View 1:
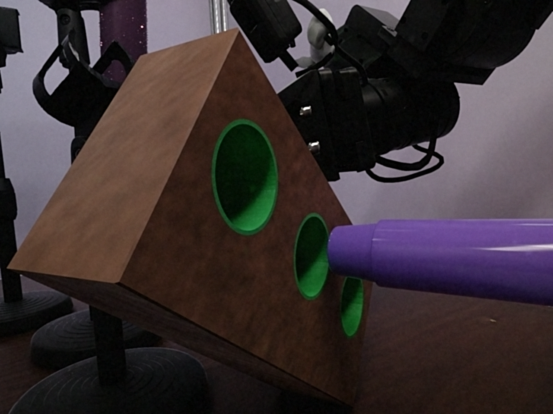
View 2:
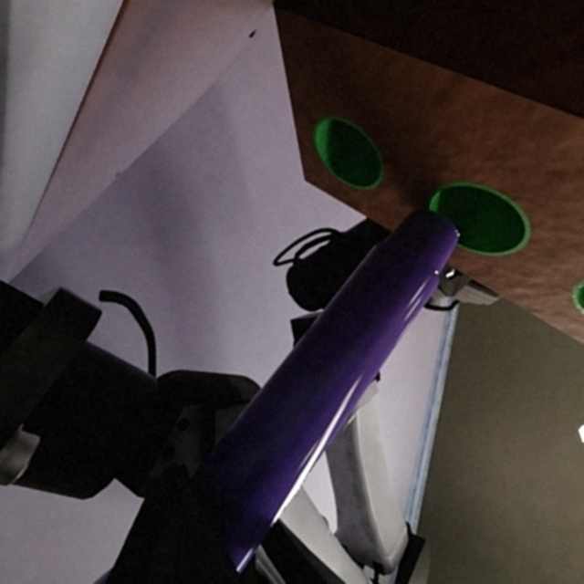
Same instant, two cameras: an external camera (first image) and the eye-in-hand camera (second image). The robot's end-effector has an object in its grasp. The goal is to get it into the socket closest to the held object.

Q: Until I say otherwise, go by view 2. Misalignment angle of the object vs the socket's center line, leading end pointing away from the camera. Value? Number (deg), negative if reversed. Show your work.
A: Leading end at (432, 227)
50 mm back along its center line: (368, 314)
If it were straight, that would be at (366, 313)
The difference has a component of 0.4 px toward the camera
At about 0.58 px/mm, that's 0.4 / 0.58 = 0.7 mm
Its back end leans asin(0.7 / 50) = 1° that way, so its leading end points away from the camera
Answer: 1

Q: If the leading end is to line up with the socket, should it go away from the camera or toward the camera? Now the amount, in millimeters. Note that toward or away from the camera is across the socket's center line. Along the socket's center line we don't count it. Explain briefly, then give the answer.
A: View 2: leading end at (432, 227), socket at (472, 221)
View 1: leading end at (336, 250), socket at (313, 256)
Let g be the gap along the axis, d the offset away from view 2's camera, and s the offset to the right in view 2
s ≈ -11.7 mm
In view 2 it looks 9.5 mm out along the axis: 0.81 g + 0.59 d + 0.03 s = 9.5
In view 1 it looks -3.5 mm across the axis (down is positive): -0.89 d - 0.45 s = -3.5
Solving: g = 5.0 mm, d = 9.8 mm
Answer: Toward, 9.8 mm

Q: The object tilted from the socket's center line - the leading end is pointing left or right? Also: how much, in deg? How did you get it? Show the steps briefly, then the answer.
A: Leading end at (432, 227)
50 mm back along its center line: (368, 314)
If it were straight, that would be at (366, 313)
The difference has a component of 2.2 px right
At about 2.43 px/mm, that's 2.2 / 2.43 = 0.9 mm
Its back end leans asin(0.9 / 50) = 1° that way, so its leading end points left
Answer: Left, 1°
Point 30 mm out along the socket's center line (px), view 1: (377, 259)
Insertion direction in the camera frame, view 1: [-0.86, 0.01, 0.50]
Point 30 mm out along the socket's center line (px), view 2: (431, 276)
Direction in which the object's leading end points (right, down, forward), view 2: [0.62, -0.77, 0.16]
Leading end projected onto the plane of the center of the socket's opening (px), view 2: (439, 219)
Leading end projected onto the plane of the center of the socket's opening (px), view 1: (326, 249)
